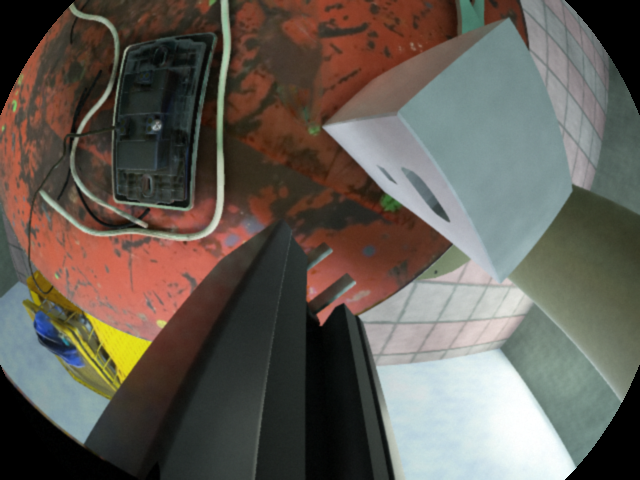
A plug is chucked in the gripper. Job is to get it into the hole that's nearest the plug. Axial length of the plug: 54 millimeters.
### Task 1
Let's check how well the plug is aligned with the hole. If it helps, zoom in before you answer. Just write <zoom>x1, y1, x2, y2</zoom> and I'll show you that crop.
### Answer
<zoom>290, 100, 550, 360</zoom>
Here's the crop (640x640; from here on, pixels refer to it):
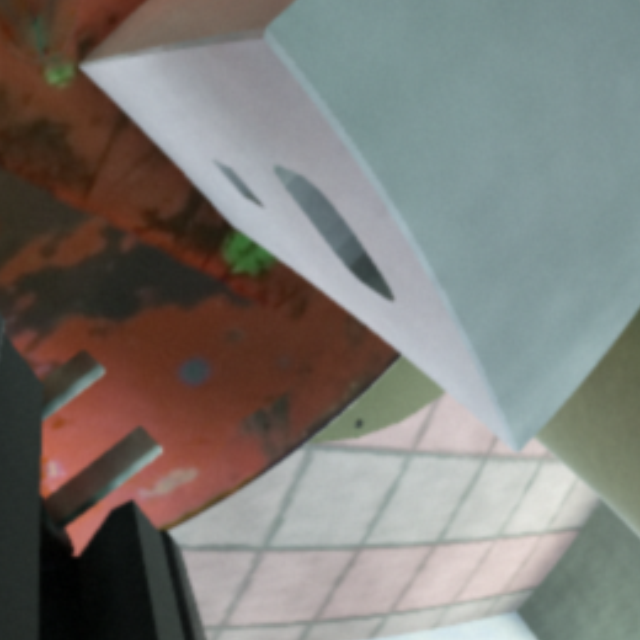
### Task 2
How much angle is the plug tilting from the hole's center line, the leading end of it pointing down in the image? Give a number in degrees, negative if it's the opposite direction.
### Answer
4
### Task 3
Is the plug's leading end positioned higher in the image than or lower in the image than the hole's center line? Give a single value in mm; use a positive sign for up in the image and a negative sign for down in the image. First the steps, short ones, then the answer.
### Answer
Leading end at [124, 400], hole at [336, 234]
Gap along the axis ≈ 32.9 mm
Pushed straight in, it lands at [326, 207]
Its miss has a component of 25.9 px up in the image
Scale that way ≈ 8.32 px/mm
Offset = 25.9 / 8.32 = 3.1 mm
So: 3.1
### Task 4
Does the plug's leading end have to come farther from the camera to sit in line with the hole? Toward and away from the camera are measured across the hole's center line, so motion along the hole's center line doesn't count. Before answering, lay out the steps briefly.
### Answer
Leading end at [124, 400], hole at [336, 234]
Gap along the axis ≈ 32.9 mm
Pushed straight in, it lands at [326, 207]
Its miss has a component of 12.2 px closer to the camera
Scale that way ≈ 1.78 px/mm
Offset = 12.2 / 1.78 = 6.9 mm
So: Yes
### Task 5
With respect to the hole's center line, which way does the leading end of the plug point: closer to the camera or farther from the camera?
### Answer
Farther
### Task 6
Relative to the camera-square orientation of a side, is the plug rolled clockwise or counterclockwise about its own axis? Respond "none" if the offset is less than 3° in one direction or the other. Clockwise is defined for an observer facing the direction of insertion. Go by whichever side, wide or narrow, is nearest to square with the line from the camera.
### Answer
Clockwise
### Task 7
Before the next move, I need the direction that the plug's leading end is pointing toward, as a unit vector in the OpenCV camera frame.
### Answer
[0.79, -0.61, 0.06]
